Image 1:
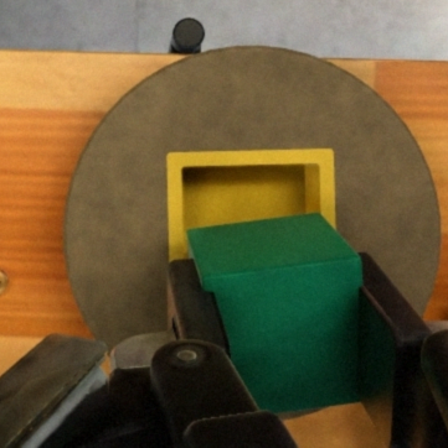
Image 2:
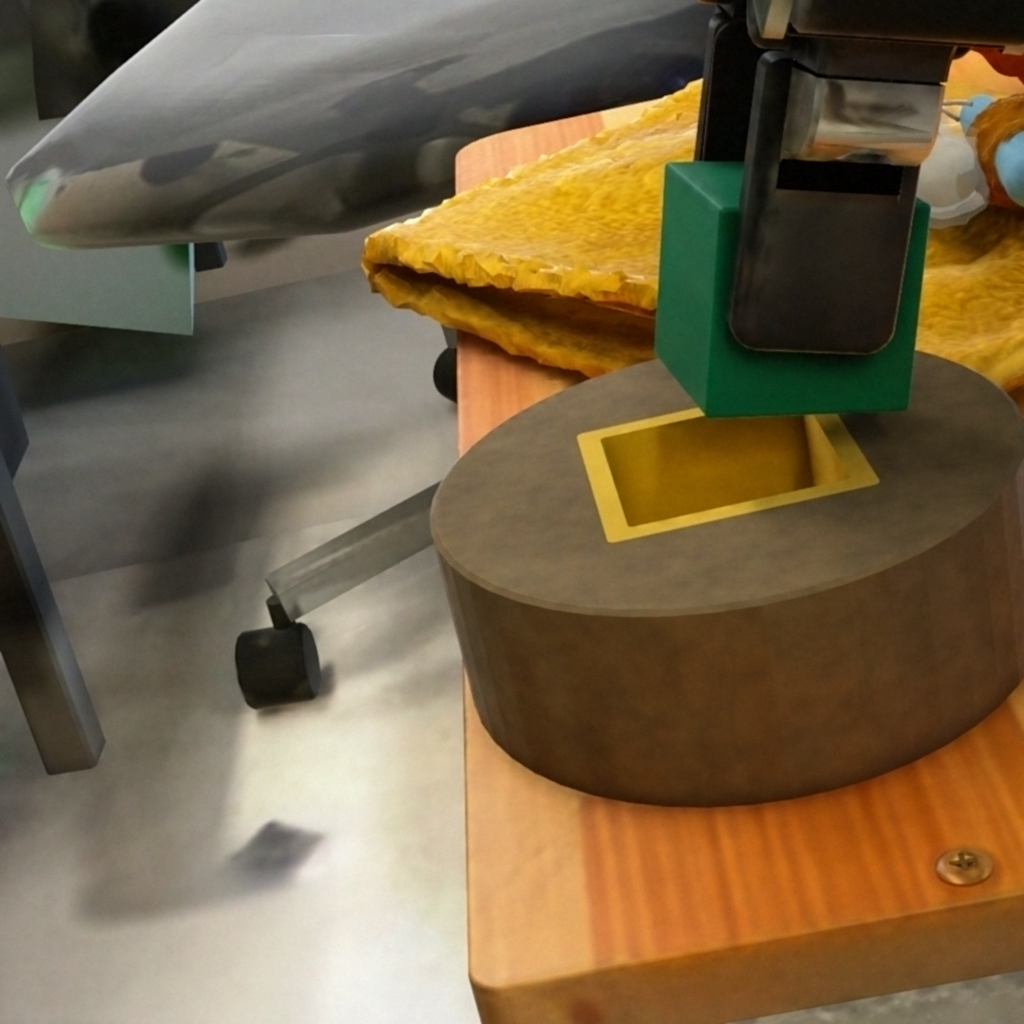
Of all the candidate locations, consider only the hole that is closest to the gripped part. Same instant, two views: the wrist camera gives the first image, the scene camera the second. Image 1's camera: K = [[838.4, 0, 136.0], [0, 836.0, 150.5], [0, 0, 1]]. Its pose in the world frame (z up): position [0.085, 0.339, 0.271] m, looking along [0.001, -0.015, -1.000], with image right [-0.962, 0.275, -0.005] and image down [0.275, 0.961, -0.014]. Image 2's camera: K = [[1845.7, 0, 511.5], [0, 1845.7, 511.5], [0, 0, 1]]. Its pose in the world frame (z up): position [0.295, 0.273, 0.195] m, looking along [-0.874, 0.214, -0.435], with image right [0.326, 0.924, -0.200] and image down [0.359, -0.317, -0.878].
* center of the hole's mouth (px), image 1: (252, 233)
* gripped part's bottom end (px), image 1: (258, 283)
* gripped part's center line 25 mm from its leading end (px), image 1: (283, 331)
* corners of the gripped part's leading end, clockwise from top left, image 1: (185, 228), (320, 210), (329, 336), (199, 353)
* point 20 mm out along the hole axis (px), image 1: (265, 242)
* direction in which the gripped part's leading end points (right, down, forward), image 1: [-0.04, -0.21, 0.98]
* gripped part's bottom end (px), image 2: (776, 382)
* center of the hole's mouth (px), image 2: (718, 457)
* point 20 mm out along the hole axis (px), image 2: (697, 331)
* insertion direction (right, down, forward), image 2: [0.20, 0.88, 0.44]
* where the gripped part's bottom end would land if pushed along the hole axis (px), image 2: (785, 443)
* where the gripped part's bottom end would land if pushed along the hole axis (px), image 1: (252, 277)

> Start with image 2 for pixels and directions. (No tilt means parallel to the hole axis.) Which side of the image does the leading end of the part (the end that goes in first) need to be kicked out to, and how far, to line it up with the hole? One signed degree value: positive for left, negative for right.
-13°

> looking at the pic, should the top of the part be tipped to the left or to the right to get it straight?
left

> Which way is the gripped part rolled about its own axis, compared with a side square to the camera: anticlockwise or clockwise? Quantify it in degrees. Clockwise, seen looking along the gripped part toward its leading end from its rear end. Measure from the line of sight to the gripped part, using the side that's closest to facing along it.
anticlockwise, 19°

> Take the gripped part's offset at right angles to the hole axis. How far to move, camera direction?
1.2 mm toward the camera.

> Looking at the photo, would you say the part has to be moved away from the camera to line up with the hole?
No

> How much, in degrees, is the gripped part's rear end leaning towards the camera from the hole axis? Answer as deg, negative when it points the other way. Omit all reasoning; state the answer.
-4

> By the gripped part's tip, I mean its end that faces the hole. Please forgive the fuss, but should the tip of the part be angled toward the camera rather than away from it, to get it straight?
No

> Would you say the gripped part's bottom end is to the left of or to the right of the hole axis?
right

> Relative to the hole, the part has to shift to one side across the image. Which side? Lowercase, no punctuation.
left

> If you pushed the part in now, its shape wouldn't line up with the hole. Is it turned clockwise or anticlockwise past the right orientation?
It's turned anticlockwise past it.

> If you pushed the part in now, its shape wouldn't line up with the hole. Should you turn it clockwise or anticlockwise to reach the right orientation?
Turn it clockwise.

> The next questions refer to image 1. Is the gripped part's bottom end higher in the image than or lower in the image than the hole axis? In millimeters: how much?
lower, 10.0 mm

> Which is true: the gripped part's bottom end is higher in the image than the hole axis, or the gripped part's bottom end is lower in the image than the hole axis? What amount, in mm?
lower, 10.0 mm
